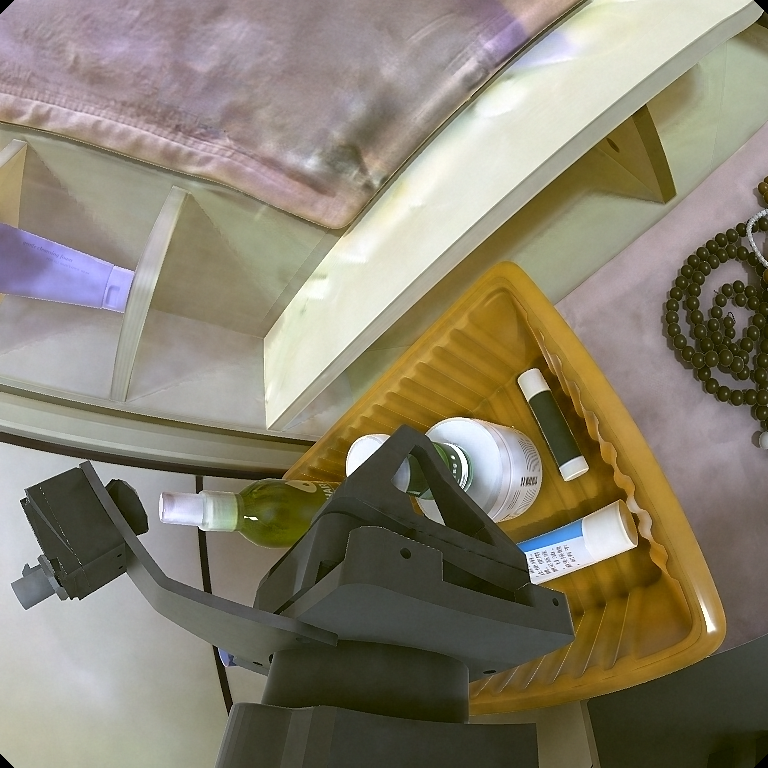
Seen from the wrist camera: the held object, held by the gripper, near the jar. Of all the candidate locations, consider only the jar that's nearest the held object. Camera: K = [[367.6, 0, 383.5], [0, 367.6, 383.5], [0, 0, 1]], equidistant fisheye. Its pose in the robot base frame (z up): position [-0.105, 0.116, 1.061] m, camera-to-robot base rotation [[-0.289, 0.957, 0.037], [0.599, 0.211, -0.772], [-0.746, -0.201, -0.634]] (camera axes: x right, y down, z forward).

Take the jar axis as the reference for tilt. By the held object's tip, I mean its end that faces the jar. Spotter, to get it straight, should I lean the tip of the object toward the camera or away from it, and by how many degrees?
Toward the camera, 2.6°
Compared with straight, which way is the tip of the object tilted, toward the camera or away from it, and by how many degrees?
Away from the camera, 2.6°
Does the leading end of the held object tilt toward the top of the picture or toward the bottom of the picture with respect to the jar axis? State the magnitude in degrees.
7.7 degrees up
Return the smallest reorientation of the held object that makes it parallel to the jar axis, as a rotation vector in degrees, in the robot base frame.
[5, -6, 0]
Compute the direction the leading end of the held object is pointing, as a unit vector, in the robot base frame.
[-0.11, -0.09, -0.99]
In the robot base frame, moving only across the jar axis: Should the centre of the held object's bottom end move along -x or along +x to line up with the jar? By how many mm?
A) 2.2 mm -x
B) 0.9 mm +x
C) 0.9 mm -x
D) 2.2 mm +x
C
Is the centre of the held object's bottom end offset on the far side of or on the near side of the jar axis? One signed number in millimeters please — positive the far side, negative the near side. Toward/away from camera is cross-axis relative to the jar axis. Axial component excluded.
1.6
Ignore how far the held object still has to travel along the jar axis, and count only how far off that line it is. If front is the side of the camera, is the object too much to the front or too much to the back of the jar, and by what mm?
Too much to the back, 1.6 mm.
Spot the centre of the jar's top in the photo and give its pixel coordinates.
[414, 470]
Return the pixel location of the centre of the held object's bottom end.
[383, 469]
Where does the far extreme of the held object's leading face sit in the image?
[360, 468]
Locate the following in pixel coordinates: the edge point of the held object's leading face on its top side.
[382, 433]
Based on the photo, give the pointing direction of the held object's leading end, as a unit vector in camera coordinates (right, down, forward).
[0.72, 0.07, 0.69]
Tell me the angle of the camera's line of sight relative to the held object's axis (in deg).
46.4
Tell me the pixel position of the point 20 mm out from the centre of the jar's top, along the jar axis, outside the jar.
[383, 468]
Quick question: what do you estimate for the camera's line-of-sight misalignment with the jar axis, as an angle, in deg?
43.7
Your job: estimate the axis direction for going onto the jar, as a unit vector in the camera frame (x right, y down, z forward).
[0.75, 0.20, 0.63]
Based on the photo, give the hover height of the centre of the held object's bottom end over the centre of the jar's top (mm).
18.1
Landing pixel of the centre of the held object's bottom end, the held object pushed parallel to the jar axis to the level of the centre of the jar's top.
[412, 471]
